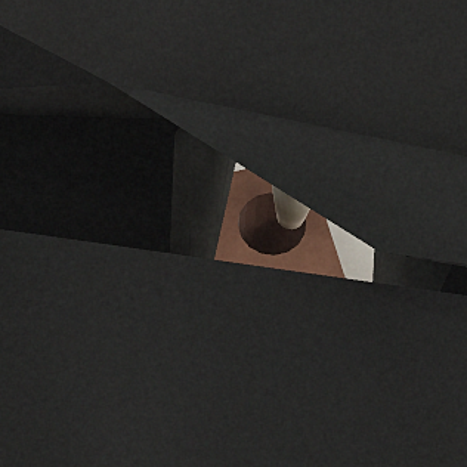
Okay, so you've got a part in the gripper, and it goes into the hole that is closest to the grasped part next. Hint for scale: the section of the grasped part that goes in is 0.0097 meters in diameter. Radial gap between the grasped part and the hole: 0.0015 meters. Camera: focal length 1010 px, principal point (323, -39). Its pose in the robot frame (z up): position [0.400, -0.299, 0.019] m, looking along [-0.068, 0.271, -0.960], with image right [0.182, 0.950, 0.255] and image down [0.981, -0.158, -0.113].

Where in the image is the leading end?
(290, 217)

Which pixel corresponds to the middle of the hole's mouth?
(272, 223)

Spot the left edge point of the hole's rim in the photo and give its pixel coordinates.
(238, 218)

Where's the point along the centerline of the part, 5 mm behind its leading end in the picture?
(292, 202)

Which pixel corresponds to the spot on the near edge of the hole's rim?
(267, 255)

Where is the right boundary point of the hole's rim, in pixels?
(306, 228)

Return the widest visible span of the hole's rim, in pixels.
68

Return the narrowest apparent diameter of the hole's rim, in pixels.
61

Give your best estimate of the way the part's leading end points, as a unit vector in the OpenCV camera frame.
[-0.11, 0.73, 0.67]

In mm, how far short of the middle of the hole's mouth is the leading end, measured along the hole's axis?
3 mm

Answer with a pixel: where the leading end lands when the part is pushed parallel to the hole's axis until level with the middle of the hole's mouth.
(289, 225)

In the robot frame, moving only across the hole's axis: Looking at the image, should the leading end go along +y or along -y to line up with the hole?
-y

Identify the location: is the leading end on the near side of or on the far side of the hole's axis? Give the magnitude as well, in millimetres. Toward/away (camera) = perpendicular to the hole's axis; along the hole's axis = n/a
0 mm

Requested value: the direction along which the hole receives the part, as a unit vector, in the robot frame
[0.59, 0.00, -0.81]

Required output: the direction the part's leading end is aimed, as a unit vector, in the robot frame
[0.66, -0.04, -0.75]

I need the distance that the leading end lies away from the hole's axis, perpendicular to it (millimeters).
3
